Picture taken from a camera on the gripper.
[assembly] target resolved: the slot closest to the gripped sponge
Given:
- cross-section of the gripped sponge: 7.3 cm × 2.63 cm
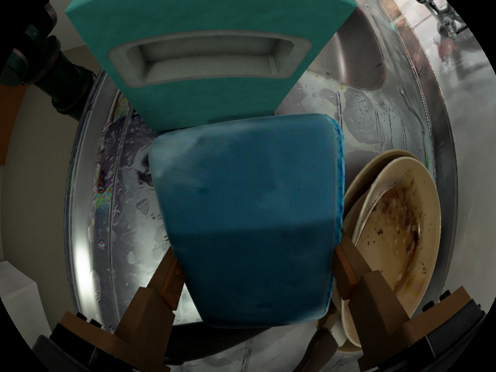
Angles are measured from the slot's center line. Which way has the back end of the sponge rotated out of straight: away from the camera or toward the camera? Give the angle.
Away from the camera, 17°
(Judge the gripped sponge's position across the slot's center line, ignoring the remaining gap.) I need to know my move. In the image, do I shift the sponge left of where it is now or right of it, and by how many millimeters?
Left of it, 10.4 mm
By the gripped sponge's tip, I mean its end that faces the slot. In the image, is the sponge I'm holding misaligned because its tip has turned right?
No
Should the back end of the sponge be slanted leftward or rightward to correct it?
It should be slanted leftward.
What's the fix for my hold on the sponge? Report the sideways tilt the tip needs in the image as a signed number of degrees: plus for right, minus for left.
2°
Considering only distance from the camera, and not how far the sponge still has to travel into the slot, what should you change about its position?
Move it farther from the camera
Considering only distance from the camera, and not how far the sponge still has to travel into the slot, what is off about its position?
It is too close to the camera
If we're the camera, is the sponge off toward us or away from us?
toward us
